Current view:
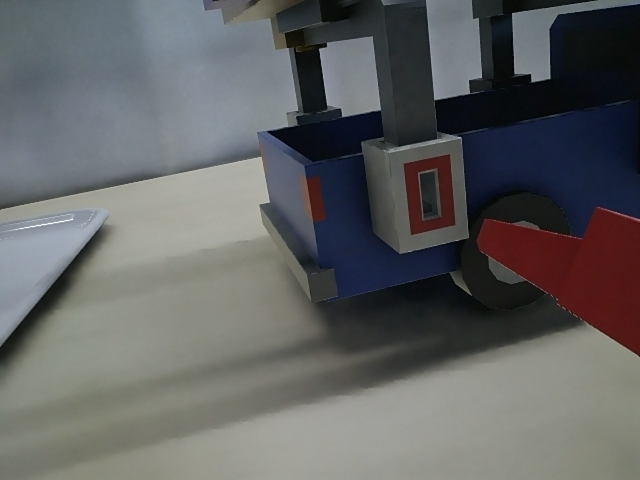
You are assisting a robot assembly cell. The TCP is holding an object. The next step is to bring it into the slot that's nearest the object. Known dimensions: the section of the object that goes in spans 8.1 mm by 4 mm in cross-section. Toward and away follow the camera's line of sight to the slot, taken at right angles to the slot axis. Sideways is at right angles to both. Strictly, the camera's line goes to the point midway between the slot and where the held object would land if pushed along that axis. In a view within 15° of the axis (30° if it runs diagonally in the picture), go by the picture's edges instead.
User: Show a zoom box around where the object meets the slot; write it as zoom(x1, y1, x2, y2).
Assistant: zoom(400, 130, 590, 320)
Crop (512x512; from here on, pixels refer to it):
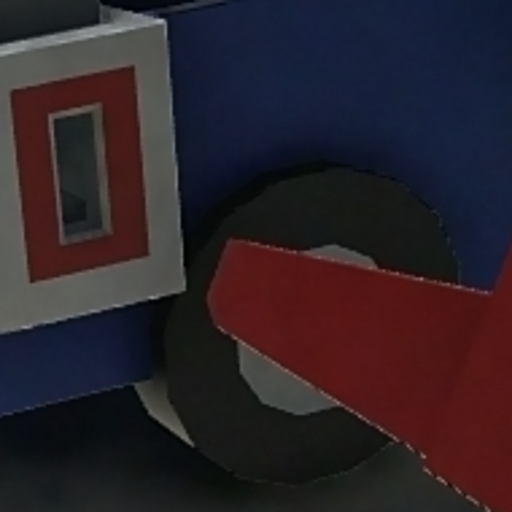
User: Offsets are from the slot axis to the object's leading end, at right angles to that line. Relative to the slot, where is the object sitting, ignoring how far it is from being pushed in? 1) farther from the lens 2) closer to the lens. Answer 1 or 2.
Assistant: 1
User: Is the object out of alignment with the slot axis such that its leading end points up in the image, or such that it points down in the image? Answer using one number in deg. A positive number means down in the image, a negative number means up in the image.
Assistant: 0
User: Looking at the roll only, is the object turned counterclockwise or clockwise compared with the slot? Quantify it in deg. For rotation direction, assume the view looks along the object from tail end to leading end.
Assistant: Clockwise, 26°
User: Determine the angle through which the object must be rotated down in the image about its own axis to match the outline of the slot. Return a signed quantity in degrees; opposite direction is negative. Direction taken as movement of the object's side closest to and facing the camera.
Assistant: 26
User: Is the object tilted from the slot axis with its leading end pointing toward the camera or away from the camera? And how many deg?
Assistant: 0°
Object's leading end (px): [225, 272]
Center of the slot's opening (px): [81, 175]
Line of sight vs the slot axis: 27°
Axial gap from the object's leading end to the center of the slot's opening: 31.5 mm
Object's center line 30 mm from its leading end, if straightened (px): [436, 387]
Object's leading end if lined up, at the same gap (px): [228, 251]
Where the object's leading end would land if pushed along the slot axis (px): [79, 193]
